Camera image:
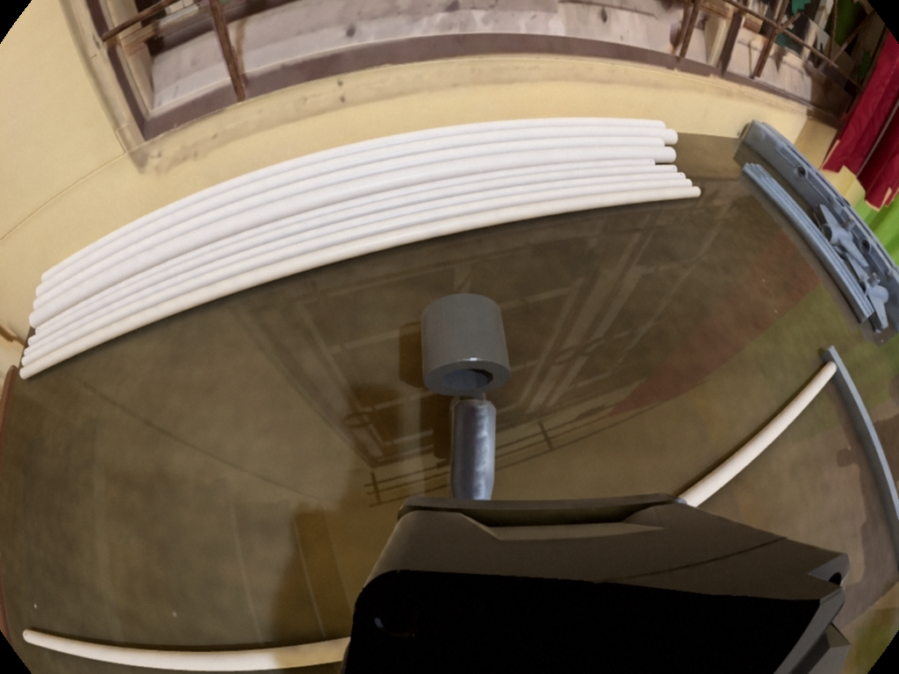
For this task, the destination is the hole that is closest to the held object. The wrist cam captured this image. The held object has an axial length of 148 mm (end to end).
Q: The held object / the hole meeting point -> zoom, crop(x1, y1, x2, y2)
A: crop(350, 330, 540, 520)
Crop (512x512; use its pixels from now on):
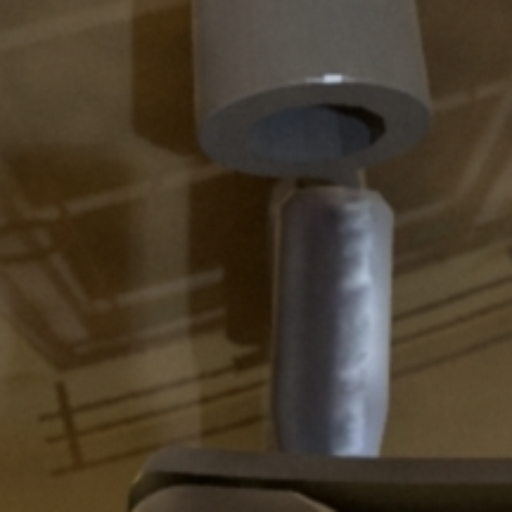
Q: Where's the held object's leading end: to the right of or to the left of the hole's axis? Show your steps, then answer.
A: Leading end at [335, 192], hole at [315, 134]
Gap along the axis ≈ 8.7 mm
Pushed straight in, it lands at [329, 138]
Its miss has a component of 13.8 px to the right
Scale that way ≈ 6.74 px/mm
Offset = 13.8 / 6.74 = 2.0 mm
Answer: Right
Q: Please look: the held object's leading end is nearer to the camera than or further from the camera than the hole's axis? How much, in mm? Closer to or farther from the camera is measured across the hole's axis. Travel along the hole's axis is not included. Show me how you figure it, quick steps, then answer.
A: Leading end at [335, 192], hole at [315, 134]
Gap along the axis ≈ 8.7 mm
Pushed straight in, it lands at [329, 138]
Its miss has a component of 5.4 px further from the camera
Scale that way ≈ 2.67 px/mm
Offset = 5.4 / 2.67 = 2.0 mm
Answer: Further, 2.0 mm
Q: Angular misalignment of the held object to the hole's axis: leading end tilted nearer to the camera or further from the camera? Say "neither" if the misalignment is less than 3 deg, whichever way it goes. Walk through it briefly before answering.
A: If it were straight, the held object would be seen about 70° from end-on
It's seen about 83° from end-on
Its rear end leans 83 - 70 = 13° further from the camera, so its leading end points nearer to the camera
Answer: Nearer
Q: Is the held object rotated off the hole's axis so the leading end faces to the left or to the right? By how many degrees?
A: Right, 6 deg
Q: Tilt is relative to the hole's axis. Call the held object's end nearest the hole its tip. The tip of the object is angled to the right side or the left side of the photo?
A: It is angled to the right side.
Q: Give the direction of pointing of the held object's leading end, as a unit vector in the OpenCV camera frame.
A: [0.03, -0.95, 0.30]
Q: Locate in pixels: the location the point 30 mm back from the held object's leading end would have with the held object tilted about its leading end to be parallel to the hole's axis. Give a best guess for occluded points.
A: [354, 394]
